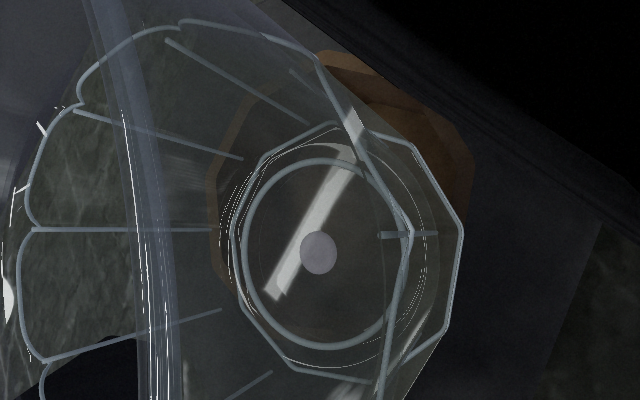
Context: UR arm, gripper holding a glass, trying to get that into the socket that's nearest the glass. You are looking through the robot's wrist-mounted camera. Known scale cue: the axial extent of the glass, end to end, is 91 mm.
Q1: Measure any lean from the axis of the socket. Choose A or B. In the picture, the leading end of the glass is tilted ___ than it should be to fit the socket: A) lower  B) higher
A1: B

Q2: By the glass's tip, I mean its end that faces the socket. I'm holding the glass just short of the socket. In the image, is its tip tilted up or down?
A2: Up

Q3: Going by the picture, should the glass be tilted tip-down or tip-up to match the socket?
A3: tip-down

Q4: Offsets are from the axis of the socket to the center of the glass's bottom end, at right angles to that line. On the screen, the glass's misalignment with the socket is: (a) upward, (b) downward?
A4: (b) downward

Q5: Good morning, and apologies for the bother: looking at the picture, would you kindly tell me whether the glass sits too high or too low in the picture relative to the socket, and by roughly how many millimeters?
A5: Too low, by 13 mm

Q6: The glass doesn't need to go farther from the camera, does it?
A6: Yes, it does.
